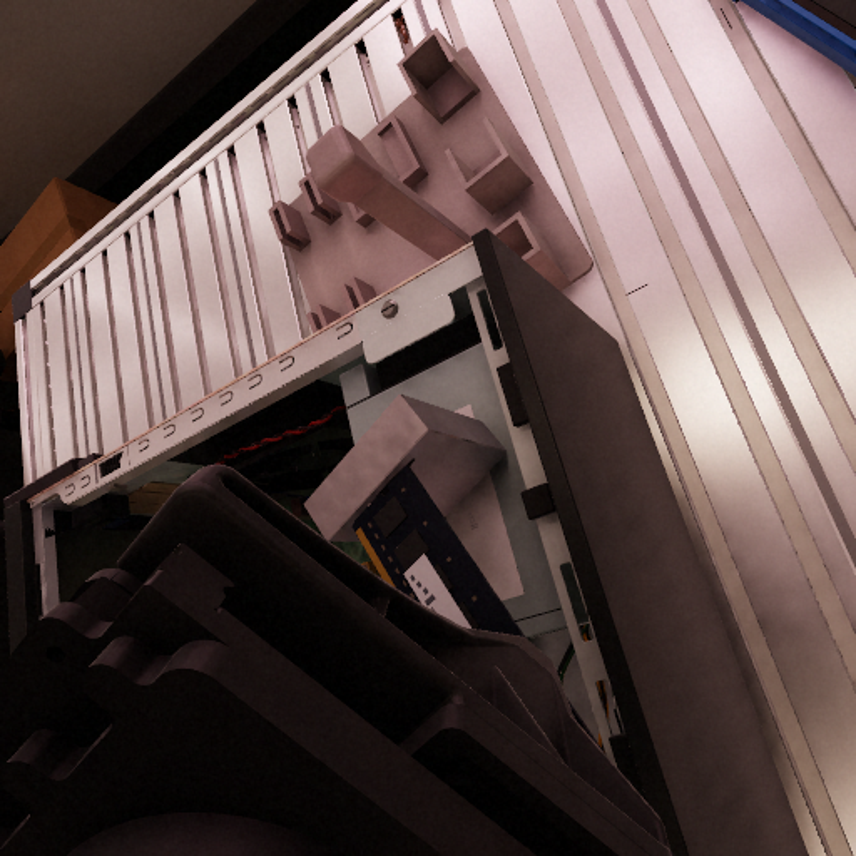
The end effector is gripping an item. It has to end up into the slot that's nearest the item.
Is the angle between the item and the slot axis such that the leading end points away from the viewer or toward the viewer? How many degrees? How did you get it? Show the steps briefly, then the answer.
If it were straight, the item would be seen about 64° from end-on
It's seen about 60° from end-on
Its tail end leans 64 - 60 = 4° toward the viewer, so its leading end points away from the viewer
Answer: 4 degrees away
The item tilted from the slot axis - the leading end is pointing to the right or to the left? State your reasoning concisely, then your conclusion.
Leading end at (379, 495)
50 mm back along its center line: (456, 618)
If it were straight, that would be at (464, 616)
The difference has a component of 7.7 px to the left
At about 3.34 px/mm, that's 7.7 / 3.34 = 2.3 mm
Its tail end leans asin(2.3 / 50) = 3° that way, so its leading end points to the right
Answer: right
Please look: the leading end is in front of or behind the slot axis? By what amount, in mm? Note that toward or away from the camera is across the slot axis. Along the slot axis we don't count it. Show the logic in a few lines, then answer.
Leading end at (379, 495), slot at (385, 490)
Gap along the axis ≈ 1.4 mm
Pushed straight in, it lands at (377, 492)
Its miss has a component of 3.0 px toward the viewer
Scale that way ≈ 1.31 px/mm
Offset = 3.0 / 1.31 = 2.3 mm
Answer: 2.3 mm in front
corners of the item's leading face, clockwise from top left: (406, 464), (409, 465), (353, 525), (350, 524)
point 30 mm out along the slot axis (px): (434, 558)
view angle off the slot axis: 64 degrees
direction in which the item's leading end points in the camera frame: [-0.50, -0.68, 0.53]
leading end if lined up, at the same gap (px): (387, 493)
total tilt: 4 degrees
